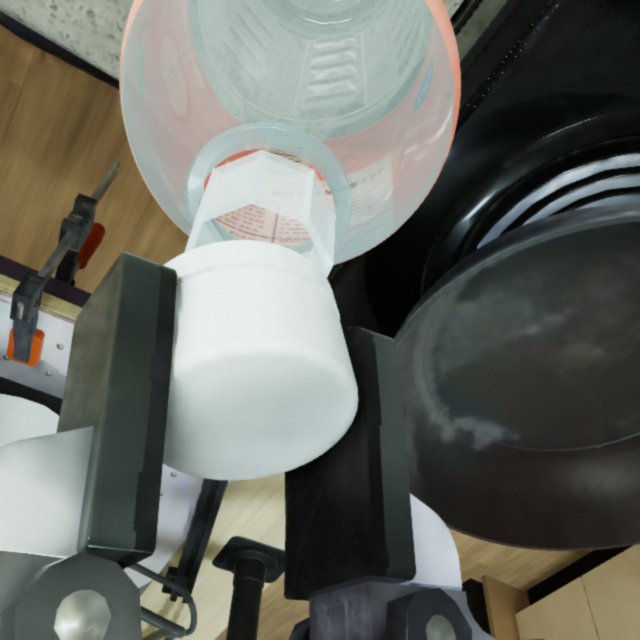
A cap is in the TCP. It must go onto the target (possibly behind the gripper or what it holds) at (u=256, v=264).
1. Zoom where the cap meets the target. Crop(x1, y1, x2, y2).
crop(60, 110, 380, 430)
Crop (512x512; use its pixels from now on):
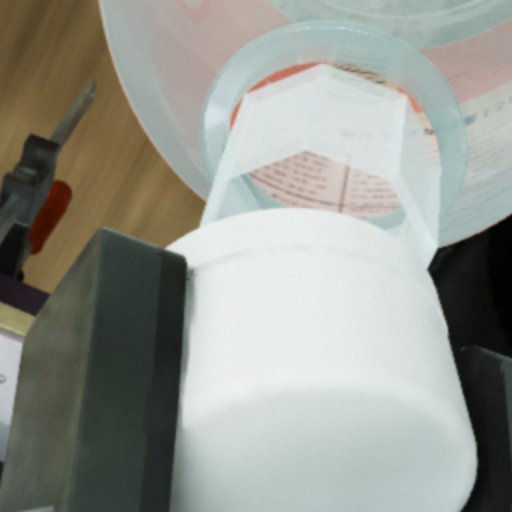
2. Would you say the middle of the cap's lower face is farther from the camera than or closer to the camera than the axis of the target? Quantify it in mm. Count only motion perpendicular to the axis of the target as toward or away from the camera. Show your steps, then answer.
Leading end at [282, 332], target at [315, 246]
Gap along the axis ≈ 12.7 mm
Pushed straight on, it lands at [298, 258]
Its miss has a component of 14.6 px farther from the camera
Scale that way ≈ 7.7 px/mm
Offset = 14.6 / 7.7 = 1.9 mm
Answer: farther, 1.9 mm
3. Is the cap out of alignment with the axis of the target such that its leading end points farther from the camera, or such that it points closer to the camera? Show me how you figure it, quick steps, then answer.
If it were straight, the cap would be seen about 40° from end-on
It's seen about 44° from end-on
Its tail end leans 44 - 40 = 4° farther from the camera, so its leading end points closer to the camera
Answer: closer
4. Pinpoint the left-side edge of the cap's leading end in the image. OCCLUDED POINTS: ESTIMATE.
[117, 325]
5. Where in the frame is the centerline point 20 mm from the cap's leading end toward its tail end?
[302, 496]
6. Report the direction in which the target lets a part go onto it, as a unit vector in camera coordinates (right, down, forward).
[0.04, -0.63, 0.78]
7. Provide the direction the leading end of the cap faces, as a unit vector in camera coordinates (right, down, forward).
[-0.17, -0.69, 0.70]
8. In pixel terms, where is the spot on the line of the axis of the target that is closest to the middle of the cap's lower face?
[300, 321]
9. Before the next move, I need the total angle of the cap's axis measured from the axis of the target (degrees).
13 degrees
